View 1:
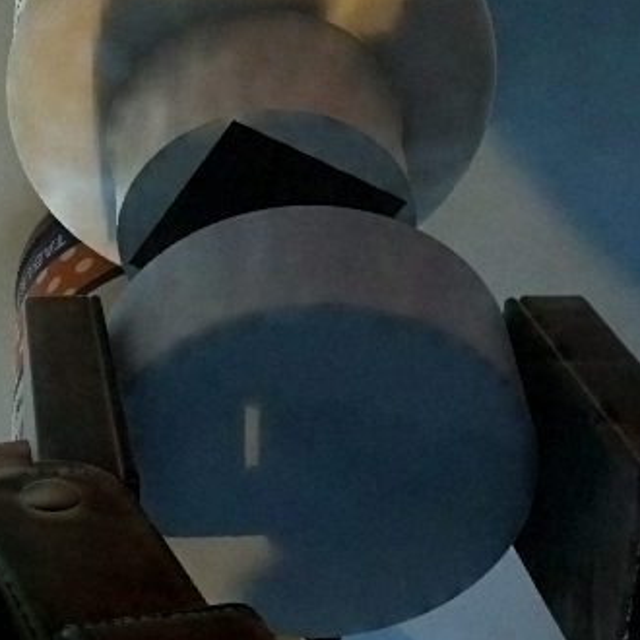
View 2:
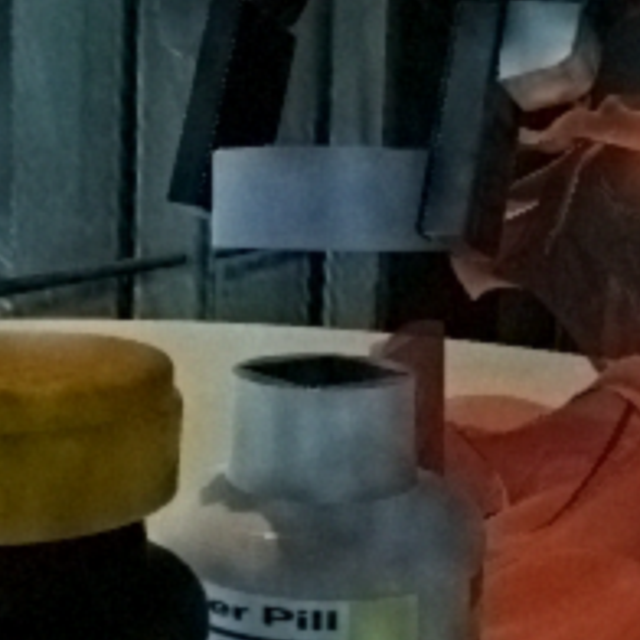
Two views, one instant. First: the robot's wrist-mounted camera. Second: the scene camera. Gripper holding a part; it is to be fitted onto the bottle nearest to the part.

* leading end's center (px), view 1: (299, 378)
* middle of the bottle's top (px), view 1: (264, 234)
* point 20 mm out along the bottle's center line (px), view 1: (280, 358)
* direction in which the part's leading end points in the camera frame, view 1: [0.10, -0.58, 0.81]
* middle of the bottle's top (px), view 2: (323, 370)
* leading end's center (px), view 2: (331, 247)
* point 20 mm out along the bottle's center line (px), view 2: (324, 252)
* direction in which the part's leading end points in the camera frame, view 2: [-0.01, 1.00, 0.04]
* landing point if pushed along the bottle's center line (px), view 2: (329, 373)
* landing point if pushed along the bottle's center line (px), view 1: (281, 245)

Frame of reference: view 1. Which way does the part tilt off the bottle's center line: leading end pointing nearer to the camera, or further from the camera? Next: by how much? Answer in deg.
further, 4 degrees

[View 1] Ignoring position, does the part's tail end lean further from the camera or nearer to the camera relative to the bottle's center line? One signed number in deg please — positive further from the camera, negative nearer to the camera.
-4

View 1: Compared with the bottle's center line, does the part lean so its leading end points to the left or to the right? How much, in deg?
right, 1 degree

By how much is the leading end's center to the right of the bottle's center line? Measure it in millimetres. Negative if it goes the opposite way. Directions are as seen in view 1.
+1.5

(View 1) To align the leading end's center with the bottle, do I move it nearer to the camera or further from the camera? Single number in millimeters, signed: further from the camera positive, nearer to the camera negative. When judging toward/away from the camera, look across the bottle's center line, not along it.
-1.8

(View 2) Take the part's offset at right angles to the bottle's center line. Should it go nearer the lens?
No

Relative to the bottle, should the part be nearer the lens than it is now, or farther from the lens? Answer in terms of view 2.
Farther

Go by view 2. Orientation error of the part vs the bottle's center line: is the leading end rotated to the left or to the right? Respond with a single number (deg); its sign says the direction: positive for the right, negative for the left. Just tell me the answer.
0
